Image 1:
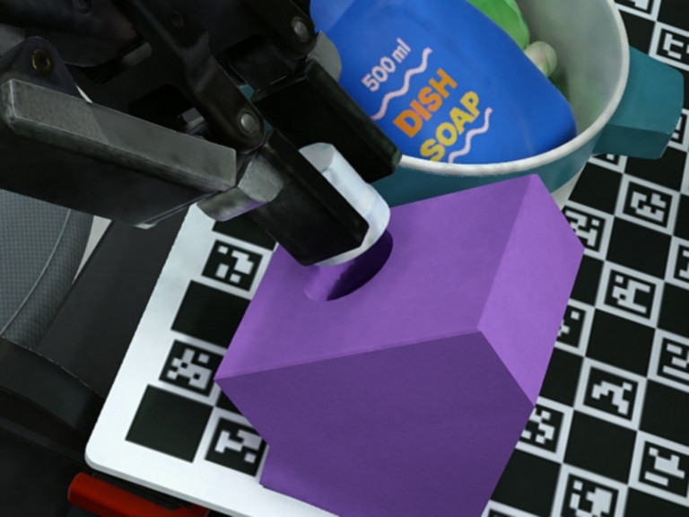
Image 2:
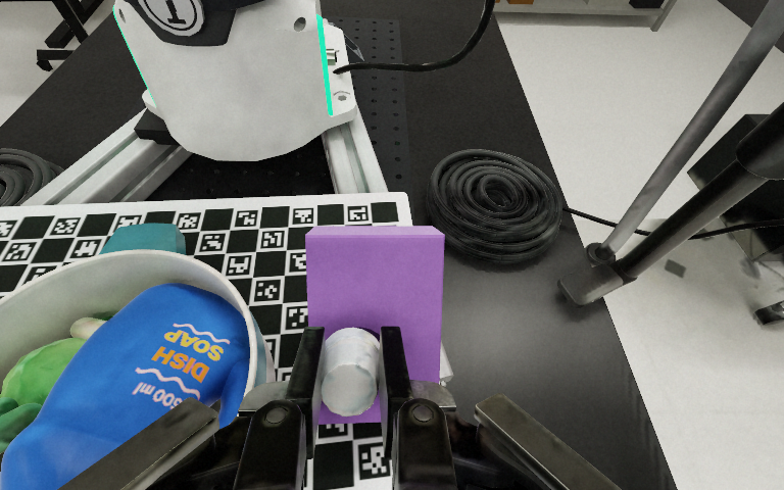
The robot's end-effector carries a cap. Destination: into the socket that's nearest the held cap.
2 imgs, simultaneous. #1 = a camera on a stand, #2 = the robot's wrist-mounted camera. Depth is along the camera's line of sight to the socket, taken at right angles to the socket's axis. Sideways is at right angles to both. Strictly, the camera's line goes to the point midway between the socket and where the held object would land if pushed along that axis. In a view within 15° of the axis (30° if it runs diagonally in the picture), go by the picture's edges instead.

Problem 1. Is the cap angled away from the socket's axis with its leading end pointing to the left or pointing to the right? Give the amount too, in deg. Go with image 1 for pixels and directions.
1° left
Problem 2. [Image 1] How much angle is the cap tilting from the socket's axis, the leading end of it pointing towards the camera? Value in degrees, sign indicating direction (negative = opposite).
-2
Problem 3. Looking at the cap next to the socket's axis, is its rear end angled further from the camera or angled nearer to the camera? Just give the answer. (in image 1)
nearer
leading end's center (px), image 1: x=348, y=233
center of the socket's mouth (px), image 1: x=347, y=263
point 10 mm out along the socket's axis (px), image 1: x=328, y=236
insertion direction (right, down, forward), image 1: [0.52, 0.69, 0.50]
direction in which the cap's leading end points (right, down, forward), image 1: [0.48, 0.69, 0.53]
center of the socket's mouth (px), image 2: x=357, y=358
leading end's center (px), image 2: x=351, y=357
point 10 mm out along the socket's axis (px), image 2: x=357, y=370
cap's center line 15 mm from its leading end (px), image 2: x=350, y=376
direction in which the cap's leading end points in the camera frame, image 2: [-0.08, -0.14, 0.99]
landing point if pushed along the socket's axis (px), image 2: x=352, y=348
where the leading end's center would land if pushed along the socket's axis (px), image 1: x=364, y=254
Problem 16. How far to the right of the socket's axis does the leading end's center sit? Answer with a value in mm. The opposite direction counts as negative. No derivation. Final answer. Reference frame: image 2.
-2.6
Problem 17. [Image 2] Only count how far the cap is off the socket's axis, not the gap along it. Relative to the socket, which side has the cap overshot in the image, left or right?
Left
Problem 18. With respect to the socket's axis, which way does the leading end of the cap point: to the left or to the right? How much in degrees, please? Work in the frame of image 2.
0°
